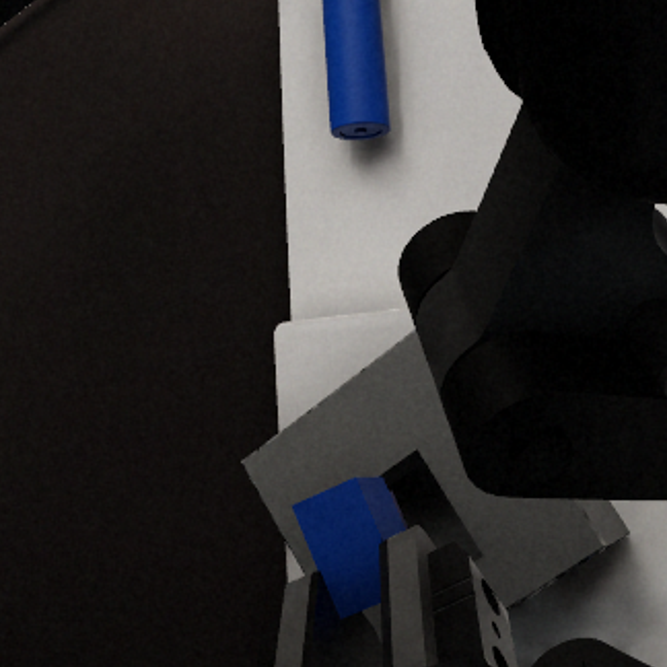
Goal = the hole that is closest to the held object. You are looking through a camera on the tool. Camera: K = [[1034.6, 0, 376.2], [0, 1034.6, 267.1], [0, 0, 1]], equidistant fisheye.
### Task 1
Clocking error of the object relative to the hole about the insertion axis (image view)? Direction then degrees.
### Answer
CW 9 deg
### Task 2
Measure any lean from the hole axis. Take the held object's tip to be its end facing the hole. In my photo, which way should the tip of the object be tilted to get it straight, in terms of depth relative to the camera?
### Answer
Toward the camera
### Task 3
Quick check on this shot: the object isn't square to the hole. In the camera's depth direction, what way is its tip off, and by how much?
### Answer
Away from the camera, 9°
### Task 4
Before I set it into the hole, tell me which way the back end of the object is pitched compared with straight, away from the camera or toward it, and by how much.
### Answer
Toward the camera by 9°
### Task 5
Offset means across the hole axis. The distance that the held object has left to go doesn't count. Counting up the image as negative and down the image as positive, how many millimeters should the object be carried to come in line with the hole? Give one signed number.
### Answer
-2 mm
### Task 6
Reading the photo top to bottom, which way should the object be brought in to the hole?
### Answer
Toward the top
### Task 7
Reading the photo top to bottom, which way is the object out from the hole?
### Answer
Toward the bottom
